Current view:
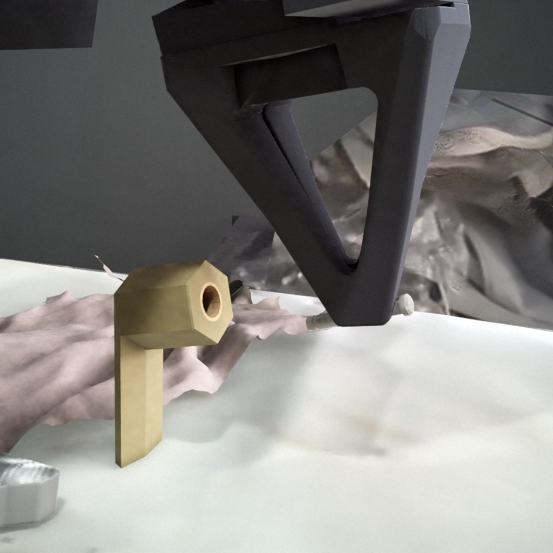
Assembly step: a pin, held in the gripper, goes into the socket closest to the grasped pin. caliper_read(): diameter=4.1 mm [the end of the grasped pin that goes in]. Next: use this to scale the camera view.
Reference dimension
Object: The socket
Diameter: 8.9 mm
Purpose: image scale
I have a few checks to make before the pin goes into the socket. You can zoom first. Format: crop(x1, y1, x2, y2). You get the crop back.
crop(150, 220, 370, 440)
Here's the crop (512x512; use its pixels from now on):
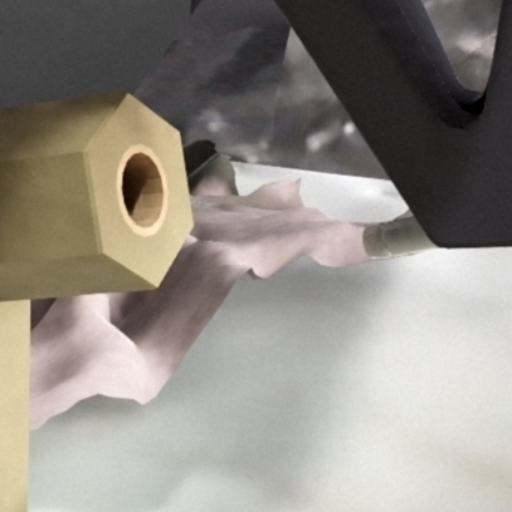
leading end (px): (369, 243)
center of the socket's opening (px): (142, 190)
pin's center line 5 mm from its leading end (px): (408, 235)
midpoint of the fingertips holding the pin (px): (492, 233)
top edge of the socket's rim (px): (139, 151)
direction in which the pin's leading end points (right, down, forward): [-0.86, 0.20, 0.48]
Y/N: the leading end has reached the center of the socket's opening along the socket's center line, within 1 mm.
no
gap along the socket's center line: 24.3 mm
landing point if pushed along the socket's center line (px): (190, 259)
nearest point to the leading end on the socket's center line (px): (325, 170)
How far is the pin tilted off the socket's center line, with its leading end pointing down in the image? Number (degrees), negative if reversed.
+5.5
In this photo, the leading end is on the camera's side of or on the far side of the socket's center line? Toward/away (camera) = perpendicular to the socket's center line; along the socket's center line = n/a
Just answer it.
far side
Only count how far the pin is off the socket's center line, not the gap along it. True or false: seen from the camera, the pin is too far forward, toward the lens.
False
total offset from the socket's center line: 12.7 mm
